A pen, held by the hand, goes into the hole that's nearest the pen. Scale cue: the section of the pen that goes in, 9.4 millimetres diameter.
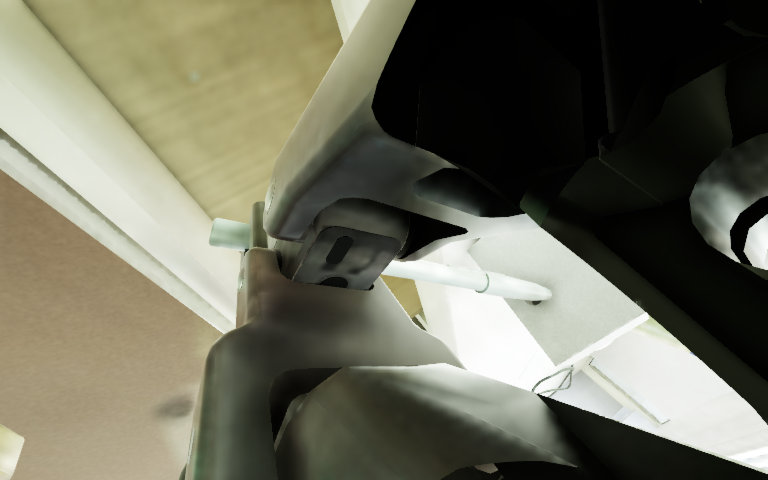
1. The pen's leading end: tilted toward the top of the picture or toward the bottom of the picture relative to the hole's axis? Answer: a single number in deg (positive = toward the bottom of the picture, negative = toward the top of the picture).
-9
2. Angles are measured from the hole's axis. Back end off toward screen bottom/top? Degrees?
Toward screen bottom, 9°
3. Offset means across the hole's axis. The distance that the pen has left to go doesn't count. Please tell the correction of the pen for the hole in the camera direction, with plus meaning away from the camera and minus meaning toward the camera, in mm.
+6 mm
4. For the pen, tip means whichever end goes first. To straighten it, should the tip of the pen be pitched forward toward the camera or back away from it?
The tip should be pitched back away from the camera.
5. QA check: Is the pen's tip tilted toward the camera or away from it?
The tip is tilted 15° toward the camera.
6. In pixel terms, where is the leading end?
(546, 294)
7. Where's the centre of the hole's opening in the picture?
(532, 296)
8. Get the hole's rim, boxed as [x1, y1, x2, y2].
[522, 286, 542, 305]
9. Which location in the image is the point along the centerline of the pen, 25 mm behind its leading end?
(516, 288)
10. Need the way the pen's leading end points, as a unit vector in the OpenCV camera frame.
[0.86, 0.20, 0.47]
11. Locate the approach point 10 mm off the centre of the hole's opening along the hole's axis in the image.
(526, 293)
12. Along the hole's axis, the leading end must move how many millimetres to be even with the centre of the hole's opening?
2 mm
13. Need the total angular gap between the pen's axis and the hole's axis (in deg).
18°
